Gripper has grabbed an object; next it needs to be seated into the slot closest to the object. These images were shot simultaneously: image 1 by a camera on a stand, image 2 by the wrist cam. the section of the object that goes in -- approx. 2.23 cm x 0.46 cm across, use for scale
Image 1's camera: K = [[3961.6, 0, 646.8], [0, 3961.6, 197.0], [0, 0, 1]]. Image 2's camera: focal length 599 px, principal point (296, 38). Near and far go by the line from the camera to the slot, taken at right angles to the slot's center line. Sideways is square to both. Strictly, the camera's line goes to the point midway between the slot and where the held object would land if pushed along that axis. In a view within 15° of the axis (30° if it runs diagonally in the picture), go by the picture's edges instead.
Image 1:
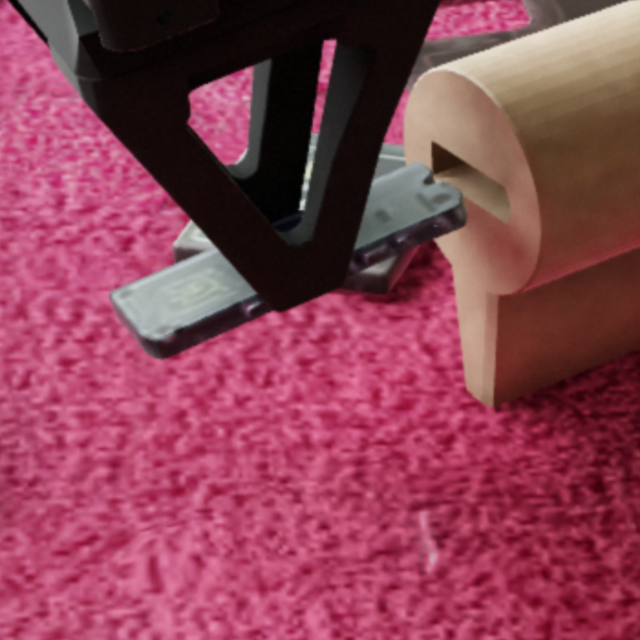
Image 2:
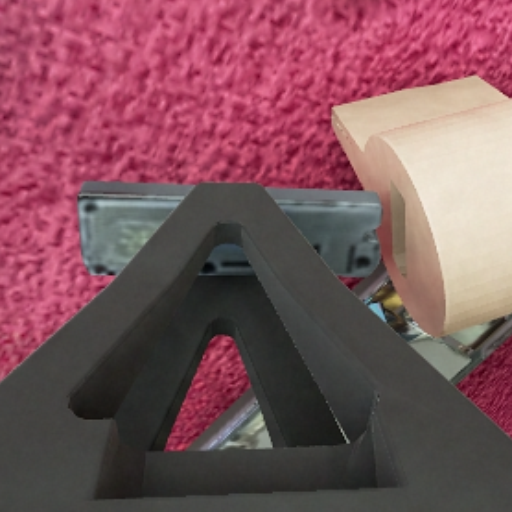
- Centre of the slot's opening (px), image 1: (470, 182)
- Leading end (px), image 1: (451, 188)
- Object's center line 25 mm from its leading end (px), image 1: (331, 240)
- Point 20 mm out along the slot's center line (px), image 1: (382, 215)
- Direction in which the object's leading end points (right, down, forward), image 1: [0.87, -0.39, 0.29]
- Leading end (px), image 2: (381, 235)
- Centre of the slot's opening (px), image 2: (398, 231)
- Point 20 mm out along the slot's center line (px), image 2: (315, 256)
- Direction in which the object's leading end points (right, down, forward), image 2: [0.99, 0.05, 0.10]
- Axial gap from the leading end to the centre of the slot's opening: 0.4 cm
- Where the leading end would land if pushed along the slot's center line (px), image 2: (398, 230)
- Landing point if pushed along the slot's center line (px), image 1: (469, 181)

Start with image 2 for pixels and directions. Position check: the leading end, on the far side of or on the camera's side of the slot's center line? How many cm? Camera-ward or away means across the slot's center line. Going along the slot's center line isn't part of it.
0.0 cm

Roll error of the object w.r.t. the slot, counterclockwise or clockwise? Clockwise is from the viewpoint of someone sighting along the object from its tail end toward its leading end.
Counterclockwise

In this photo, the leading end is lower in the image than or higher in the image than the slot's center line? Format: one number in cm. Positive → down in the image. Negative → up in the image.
0.0

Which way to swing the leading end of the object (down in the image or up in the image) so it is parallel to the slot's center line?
Up

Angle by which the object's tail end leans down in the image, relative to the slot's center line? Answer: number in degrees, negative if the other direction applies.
-15.8

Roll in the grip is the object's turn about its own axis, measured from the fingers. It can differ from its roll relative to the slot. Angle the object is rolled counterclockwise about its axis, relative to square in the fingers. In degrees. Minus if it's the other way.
3.9
